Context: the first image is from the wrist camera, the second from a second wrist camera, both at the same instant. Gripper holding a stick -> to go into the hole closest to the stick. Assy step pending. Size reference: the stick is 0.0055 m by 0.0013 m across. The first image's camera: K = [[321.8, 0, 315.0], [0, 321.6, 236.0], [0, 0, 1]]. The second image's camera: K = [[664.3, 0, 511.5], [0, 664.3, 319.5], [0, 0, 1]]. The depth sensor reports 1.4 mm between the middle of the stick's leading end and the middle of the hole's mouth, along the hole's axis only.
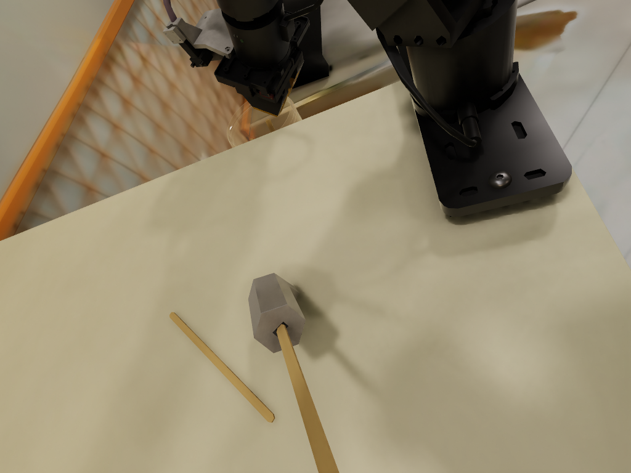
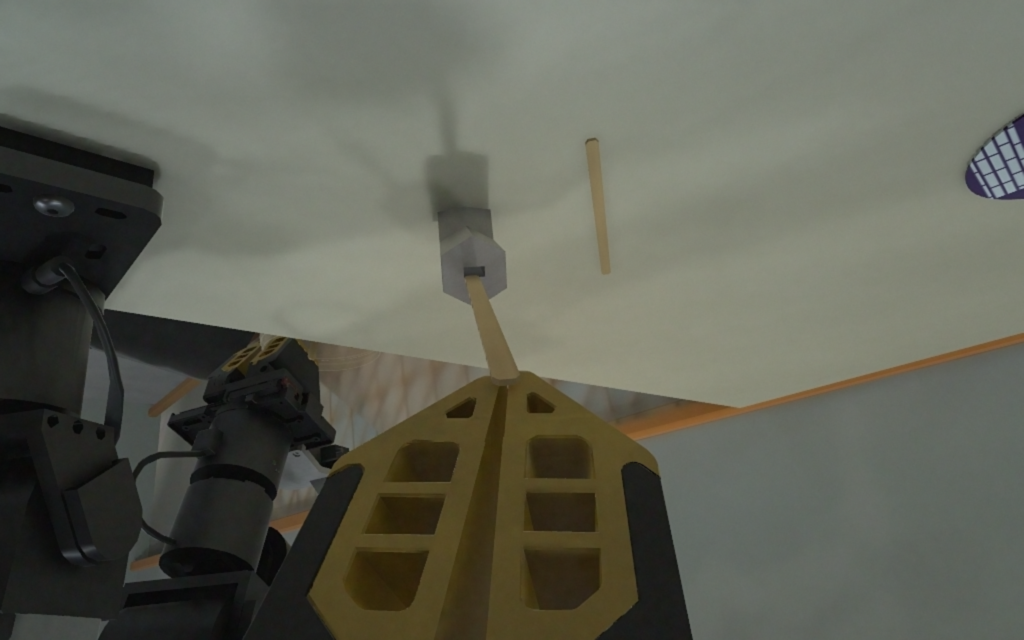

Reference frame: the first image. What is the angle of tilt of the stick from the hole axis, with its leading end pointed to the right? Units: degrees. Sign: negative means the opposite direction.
0
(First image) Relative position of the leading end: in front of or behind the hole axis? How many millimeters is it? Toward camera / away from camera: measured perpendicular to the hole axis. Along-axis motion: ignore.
In front, 2 mm
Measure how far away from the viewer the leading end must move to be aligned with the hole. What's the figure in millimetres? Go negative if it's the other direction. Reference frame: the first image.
2
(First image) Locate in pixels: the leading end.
[280, 326]
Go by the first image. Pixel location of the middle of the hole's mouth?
[280, 329]
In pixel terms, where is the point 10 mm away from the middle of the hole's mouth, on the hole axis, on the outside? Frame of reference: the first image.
[283, 338]
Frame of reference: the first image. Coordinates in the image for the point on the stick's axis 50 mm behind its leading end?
[300, 387]
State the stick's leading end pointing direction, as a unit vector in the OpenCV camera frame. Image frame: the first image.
[-0.26, -0.20, 0.94]
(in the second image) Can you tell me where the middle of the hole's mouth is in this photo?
[474, 271]
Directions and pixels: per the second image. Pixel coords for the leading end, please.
[471, 277]
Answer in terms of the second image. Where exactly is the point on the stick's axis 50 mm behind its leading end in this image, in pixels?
[479, 299]
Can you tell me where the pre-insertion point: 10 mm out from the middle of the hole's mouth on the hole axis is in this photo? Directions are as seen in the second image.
[475, 275]
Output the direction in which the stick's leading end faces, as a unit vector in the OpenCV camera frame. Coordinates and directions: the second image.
[-0.11, -0.21, 0.97]
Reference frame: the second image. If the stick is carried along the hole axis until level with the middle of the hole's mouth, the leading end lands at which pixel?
[471, 276]
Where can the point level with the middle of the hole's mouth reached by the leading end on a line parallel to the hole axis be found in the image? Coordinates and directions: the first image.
[279, 325]
